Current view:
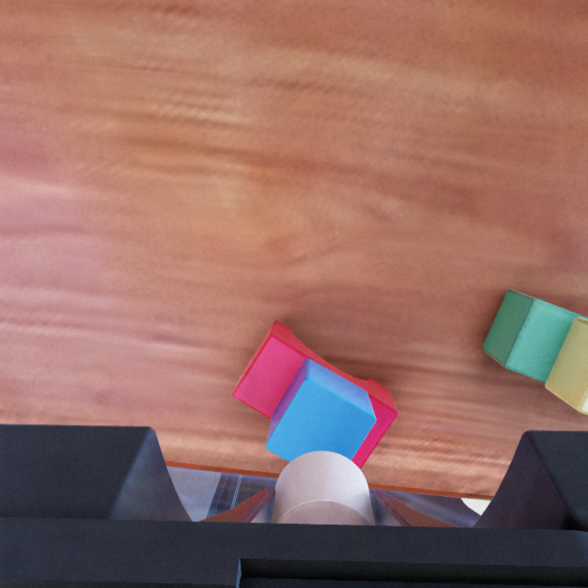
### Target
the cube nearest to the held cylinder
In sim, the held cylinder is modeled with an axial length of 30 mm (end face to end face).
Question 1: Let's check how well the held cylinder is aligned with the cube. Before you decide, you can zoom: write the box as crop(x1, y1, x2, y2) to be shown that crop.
crop(190, 270, 480, 560)
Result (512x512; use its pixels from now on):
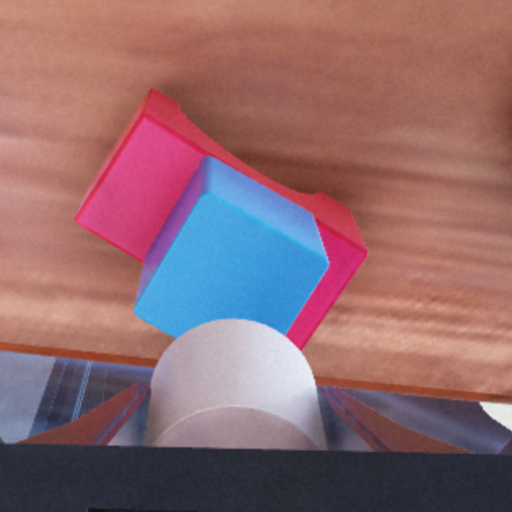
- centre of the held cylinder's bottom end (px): (232, 396)
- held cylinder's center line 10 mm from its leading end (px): (233, 427)
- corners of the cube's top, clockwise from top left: (204, 189), (332, 261), (255, 384), (129, 314)
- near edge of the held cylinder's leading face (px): (229, 317)
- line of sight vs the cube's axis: 22°
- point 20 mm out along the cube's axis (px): (232, 332)
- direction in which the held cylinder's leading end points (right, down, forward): [0.04, -0.13, 0.99]
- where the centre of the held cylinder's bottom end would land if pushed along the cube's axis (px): (230, 331)
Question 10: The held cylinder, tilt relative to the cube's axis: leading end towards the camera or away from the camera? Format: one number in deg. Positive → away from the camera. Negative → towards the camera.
+1
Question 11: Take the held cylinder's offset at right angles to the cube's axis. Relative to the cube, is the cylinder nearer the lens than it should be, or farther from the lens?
Farther
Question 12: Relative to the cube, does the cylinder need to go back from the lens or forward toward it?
Forward toward the lens, 9.1 mm.
